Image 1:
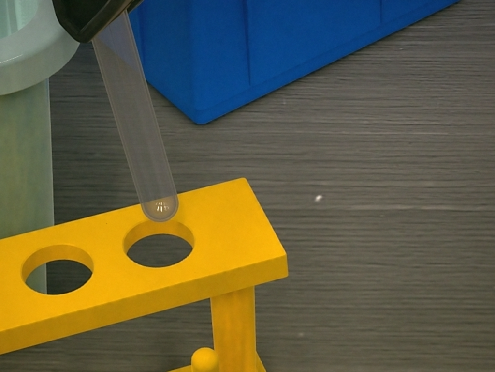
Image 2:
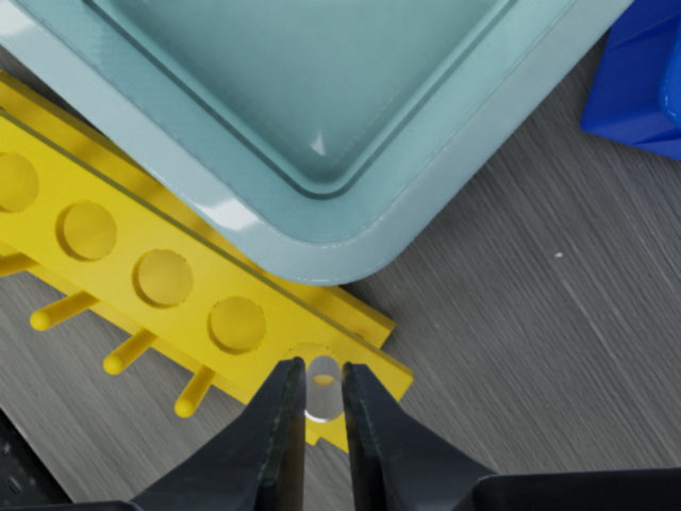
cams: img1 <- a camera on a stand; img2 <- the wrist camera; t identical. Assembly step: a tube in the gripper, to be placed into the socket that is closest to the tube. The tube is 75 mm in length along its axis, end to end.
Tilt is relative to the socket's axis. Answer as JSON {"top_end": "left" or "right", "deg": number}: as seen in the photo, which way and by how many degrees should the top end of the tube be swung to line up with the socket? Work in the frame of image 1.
{"top_end": "right", "deg": 9.4}
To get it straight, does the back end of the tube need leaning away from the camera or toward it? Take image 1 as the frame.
Toward the camera
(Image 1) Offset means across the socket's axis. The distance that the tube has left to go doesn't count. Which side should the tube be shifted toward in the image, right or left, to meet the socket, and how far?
Left, 2.2 mm
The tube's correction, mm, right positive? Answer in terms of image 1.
-2.2 mm
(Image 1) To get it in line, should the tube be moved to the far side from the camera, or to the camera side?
To the camera side, 5.1 mm.
